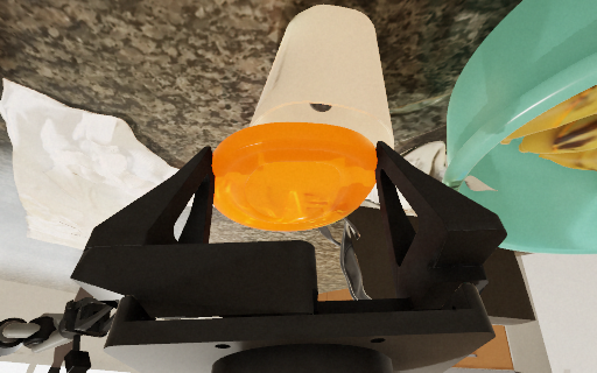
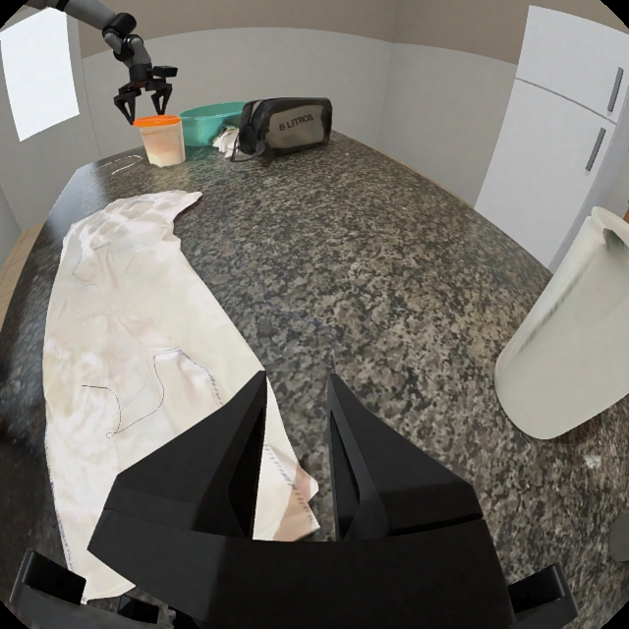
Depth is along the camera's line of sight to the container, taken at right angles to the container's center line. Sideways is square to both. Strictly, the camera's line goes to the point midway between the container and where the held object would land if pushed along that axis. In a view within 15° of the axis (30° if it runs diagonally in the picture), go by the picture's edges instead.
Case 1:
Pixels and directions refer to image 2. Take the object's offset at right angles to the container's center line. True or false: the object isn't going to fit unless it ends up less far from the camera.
False
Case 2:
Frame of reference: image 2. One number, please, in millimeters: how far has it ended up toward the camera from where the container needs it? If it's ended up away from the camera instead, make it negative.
+11 mm
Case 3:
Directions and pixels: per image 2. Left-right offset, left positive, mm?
8 mm
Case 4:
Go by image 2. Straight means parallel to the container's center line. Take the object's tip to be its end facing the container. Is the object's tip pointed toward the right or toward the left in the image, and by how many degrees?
Toward the left, 8°
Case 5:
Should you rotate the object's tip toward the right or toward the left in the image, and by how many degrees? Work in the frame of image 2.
Toward the right, 8°
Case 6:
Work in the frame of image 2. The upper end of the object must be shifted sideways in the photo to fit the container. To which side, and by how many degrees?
Left, 8°
